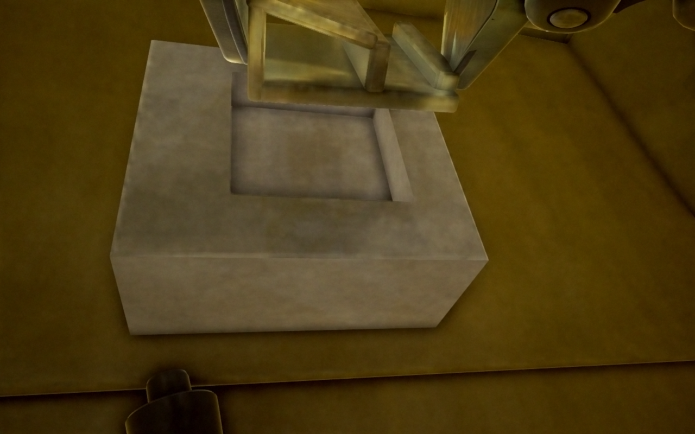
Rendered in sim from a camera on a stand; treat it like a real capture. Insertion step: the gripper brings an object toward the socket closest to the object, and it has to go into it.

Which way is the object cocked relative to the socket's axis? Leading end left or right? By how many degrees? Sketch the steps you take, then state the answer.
Leading end at (340, 71)
10 mm back along its center line: (345, 26)
If it were straight, that would be at (350, 31)
The difference has a component of 5.4 px left
At about 4.63 px/mm, that's 5.4 / 4.63 = 1.2 mm
Its tail end leans asin(1.2 / 10) = 7° that way, so its leading end points right
Answer: 7° right

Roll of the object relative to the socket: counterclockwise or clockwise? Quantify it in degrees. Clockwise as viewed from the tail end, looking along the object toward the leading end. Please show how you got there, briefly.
Across its leading end, its midline runs from (247, 64) to (426, 77)
Matched to the socket, that would run from (247, 65) to (426, 76)
So it's rolled about 1° clockwise
Answer: 1° clockwise

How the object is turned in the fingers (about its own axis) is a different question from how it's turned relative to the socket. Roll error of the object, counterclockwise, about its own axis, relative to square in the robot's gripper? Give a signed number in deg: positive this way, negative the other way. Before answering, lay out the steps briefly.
Across its leading end, its midline runs from (247, 64) to (426, 77)
Square in the fingers, that would run from (248, 59) to (429, 82)
So it's rolled about 10° counterclockwise
Answer: 10

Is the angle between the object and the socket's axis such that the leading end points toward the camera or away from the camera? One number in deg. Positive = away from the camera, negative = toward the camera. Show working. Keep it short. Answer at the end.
Leading end at (340, 71)
10 mm back along its center line: (345, 26)
If it were straight, that would be at (350, 31)
The difference has a component of 6.0 px away from the camera
At about 2.36 px/mm, that's 6.0 / 2.36 = 2.5 mm
Its tail end leans asin(2.5 / 10) = 14° that way, so its leading end points toward the camera
Answer: -14

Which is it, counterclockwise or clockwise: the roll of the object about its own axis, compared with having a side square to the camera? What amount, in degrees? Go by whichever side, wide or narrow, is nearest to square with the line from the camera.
11° counterclockwise

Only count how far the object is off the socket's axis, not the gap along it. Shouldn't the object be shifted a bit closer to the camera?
Yes

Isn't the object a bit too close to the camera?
No
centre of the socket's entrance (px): (317, 132)
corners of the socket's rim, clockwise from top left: (231, 71), (382, 87), (415, 202), (229, 194)
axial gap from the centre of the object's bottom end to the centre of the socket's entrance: 18.6 mm
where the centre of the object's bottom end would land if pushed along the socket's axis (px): (325, 131)
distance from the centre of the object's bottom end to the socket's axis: 2.2 mm
